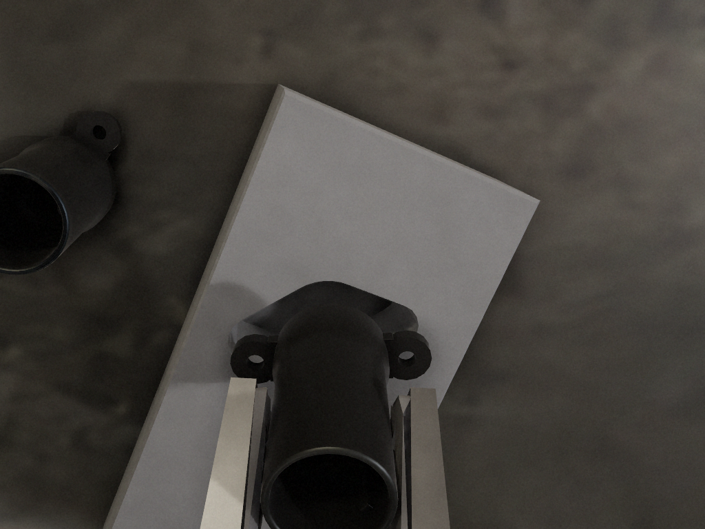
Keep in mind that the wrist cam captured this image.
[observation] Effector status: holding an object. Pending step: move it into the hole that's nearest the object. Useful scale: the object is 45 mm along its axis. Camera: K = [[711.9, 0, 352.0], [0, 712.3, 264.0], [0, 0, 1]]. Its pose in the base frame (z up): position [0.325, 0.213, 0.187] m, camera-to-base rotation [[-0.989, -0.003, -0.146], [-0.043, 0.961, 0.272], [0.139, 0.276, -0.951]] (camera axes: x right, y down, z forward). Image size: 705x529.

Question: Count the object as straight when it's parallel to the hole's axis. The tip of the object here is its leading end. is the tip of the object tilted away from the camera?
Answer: no

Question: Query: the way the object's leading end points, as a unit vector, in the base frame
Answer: [-0.11, -0.14, -0.98]

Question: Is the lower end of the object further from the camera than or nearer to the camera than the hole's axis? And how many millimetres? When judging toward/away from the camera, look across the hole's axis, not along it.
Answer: 2 mm nearer

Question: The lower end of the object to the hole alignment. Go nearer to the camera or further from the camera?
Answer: Further

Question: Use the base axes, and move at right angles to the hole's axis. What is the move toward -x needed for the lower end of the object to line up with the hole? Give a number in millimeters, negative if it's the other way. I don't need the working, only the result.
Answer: 0

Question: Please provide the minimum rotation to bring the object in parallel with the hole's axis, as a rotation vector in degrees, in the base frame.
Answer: [8, -6, 0]

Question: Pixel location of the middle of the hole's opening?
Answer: (324, 334)

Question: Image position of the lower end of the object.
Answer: (331, 353)

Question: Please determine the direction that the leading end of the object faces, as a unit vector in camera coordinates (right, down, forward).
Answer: [-0.02, -0.41, 0.91]

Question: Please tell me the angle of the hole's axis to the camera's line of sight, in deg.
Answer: 22

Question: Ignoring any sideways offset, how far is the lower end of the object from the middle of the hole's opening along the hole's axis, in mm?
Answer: 16 mm

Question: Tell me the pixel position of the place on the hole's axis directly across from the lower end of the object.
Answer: (332, 362)

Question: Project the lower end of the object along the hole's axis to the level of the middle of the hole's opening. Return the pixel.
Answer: (323, 325)
